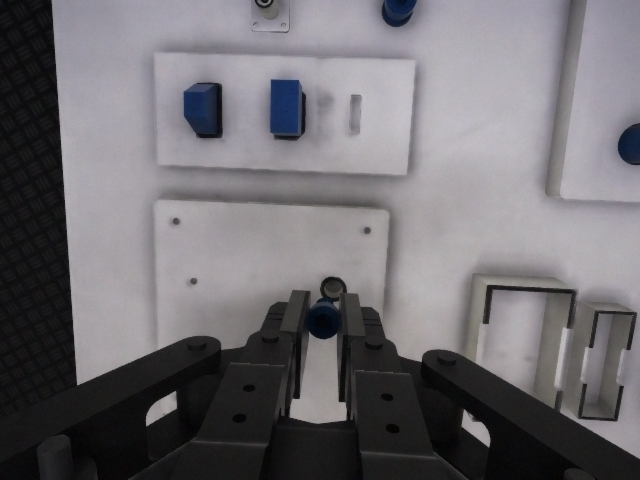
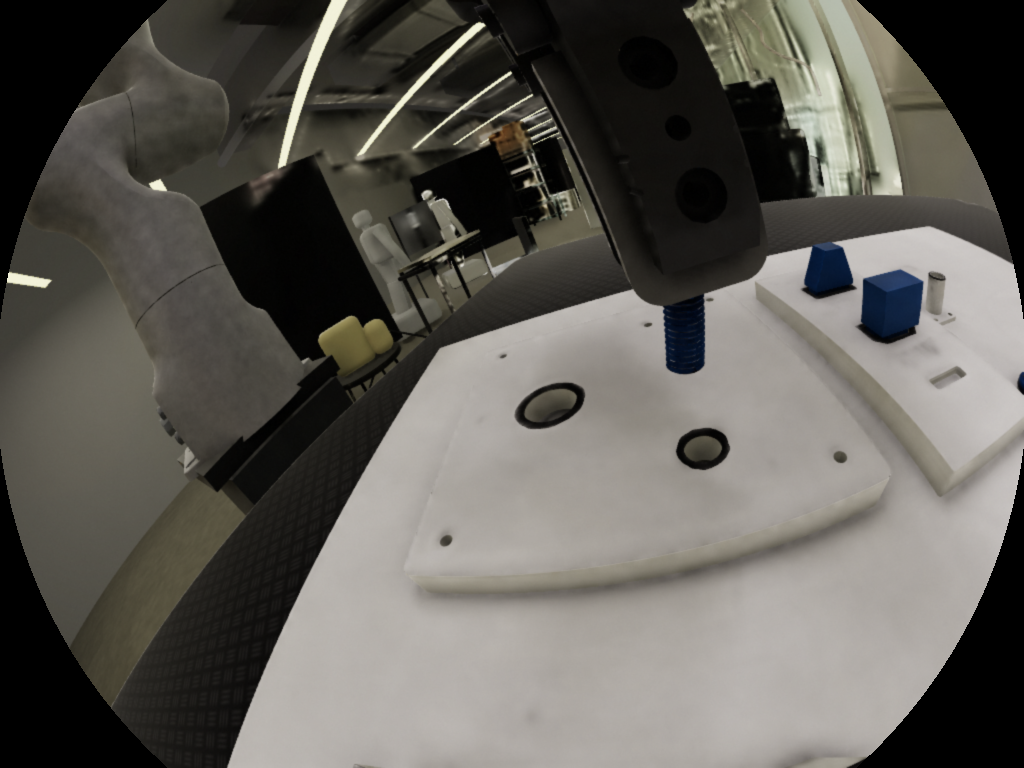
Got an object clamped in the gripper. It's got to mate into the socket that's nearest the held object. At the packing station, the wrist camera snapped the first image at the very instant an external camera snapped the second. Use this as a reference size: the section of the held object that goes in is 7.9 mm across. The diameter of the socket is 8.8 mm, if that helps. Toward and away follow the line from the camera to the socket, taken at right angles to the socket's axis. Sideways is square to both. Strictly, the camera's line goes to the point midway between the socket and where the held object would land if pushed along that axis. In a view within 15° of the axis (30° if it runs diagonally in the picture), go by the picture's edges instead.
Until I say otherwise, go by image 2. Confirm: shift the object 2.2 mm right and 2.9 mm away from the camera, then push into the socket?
No. That move goes the wrong way. Tilt the object's back end 7 degrees left, pivoting on its leading end. Move the object 2.2 mm right and 2.9 mm toward the camera. Then guide it straight in.
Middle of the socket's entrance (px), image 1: (333,289)
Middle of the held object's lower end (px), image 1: (324,306)
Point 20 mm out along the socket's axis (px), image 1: (332,302)
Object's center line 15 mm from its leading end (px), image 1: (324,314)
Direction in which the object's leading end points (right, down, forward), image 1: [0.03, -0.06, 1.00]
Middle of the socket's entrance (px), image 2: (702,447)
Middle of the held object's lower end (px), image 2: (685,363)
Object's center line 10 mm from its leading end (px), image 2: (684,317)
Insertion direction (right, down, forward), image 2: [0.37, 0.81, 0.47]
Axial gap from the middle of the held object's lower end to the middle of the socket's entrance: 20.7 mm
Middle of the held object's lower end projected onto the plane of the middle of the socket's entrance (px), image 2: (693,439)
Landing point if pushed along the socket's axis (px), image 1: (326,291)
